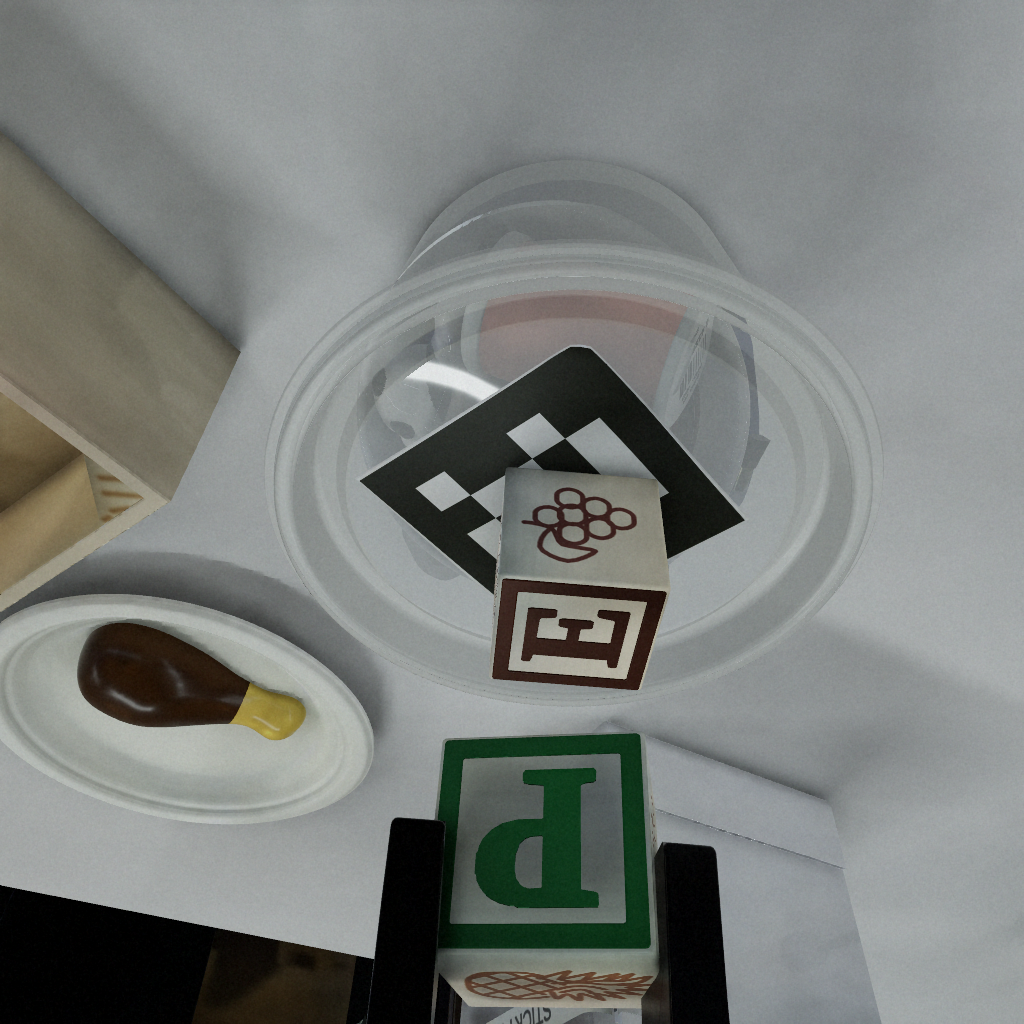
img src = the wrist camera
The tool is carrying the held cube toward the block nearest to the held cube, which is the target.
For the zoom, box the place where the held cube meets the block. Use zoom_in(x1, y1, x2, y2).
zoom_in(270, 444, 850, 1024)
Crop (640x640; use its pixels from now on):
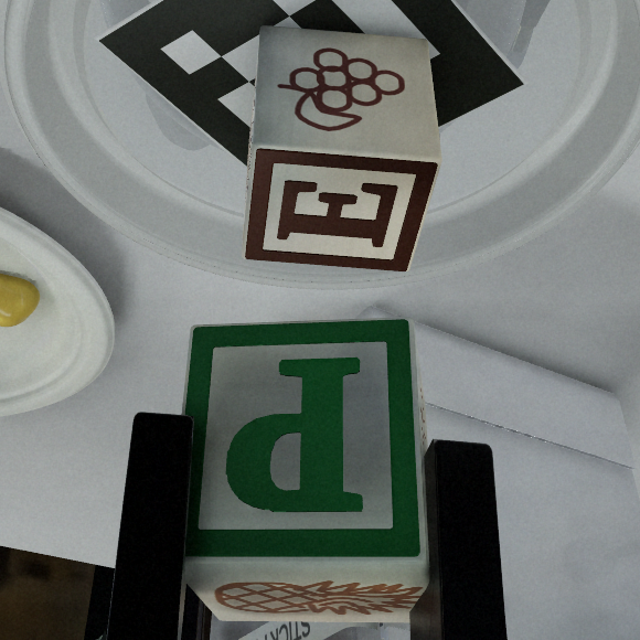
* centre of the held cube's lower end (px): [314, 365]
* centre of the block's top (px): [336, 214]
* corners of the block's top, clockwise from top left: [251, 145], [444, 161], [410, 275], [239, 262]
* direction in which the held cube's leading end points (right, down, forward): [0.05, -0.76, 0.64]
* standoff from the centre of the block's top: 28.9 mm
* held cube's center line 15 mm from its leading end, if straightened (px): [314, 469]
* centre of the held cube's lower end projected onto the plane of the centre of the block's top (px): [315, 206]

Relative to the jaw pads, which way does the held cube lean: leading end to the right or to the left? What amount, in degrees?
0 degrees

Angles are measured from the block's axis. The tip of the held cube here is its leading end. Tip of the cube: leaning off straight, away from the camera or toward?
Toward

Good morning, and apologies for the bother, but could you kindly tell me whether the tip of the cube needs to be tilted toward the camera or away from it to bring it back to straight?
Away

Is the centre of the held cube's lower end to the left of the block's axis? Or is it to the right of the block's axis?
left

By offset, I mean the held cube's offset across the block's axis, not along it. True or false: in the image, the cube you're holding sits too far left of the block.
True

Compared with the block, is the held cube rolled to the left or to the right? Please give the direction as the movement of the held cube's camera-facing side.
left

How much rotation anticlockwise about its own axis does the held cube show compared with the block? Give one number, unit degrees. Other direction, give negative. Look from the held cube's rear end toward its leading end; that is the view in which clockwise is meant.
14

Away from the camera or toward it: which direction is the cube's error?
Toward the camera.

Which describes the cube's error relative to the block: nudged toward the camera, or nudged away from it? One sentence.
It's nudged toward the camera.
